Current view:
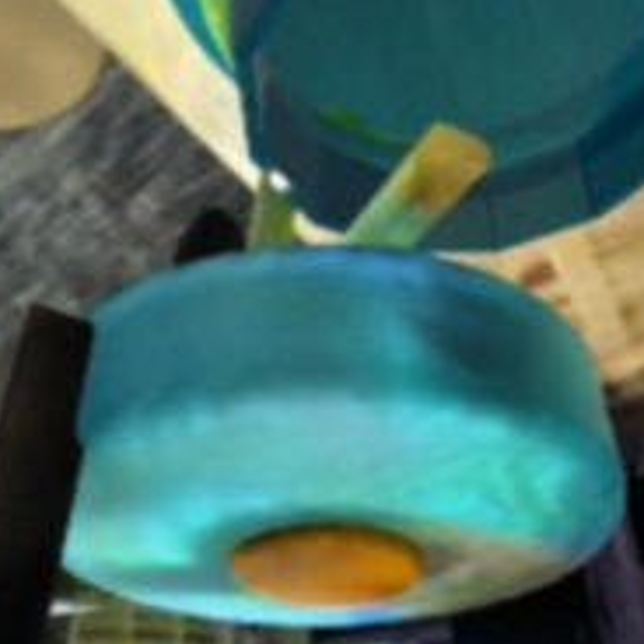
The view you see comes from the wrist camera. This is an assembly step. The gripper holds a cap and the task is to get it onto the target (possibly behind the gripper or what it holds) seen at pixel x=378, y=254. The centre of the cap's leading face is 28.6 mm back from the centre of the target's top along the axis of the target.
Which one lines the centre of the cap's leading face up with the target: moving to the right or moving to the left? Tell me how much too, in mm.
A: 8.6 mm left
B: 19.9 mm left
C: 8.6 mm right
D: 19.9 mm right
C

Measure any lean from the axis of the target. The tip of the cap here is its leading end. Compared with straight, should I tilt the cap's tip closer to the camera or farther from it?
Closer to the camera.

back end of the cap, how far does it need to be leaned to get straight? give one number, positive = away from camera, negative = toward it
+8.3°

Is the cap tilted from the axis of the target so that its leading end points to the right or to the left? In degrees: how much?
0.1° right

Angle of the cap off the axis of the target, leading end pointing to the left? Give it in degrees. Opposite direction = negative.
-0.1
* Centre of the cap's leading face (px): (326, 427)
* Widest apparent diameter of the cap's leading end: 549 px
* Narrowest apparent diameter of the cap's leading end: 293 px
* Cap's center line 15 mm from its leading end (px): (328, 534)
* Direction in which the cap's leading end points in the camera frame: [-0.03, -0.83, 0.56]
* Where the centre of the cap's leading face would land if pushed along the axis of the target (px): (320, 249)
